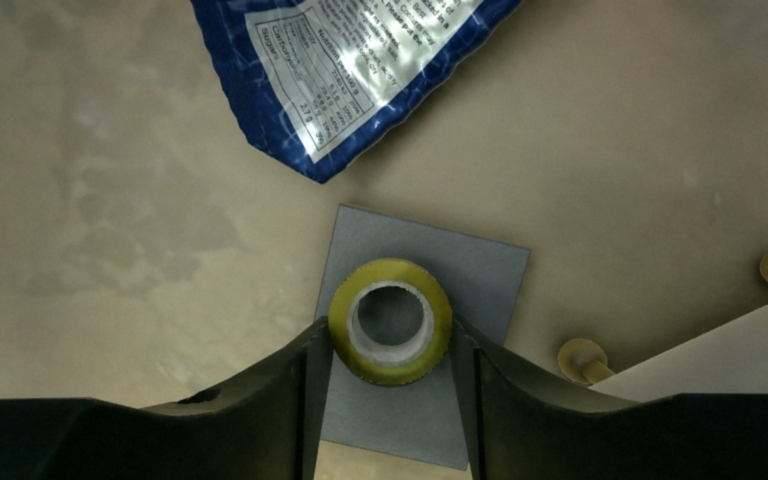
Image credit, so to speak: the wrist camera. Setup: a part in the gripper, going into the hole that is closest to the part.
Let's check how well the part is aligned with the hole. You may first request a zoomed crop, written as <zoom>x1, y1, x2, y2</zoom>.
<zoom>250, 130, 510, 390</zoom>
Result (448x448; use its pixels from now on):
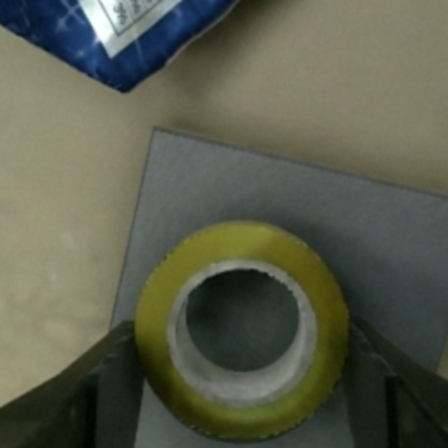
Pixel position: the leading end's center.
[242, 315]
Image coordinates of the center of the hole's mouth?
[242, 353]
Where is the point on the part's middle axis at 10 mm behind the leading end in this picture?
[242, 325]
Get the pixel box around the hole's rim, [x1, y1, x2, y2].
[145, 258, 339, 443]
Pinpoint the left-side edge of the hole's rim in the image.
[145, 357]
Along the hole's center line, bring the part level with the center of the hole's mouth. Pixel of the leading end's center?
[241, 303]
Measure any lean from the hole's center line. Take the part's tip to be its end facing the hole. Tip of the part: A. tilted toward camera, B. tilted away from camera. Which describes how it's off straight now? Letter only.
B
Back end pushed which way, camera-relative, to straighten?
Away from the camera.
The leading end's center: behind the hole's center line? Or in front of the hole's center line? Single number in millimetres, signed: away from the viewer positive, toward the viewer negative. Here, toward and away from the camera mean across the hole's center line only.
-14.0
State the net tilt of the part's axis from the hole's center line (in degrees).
6
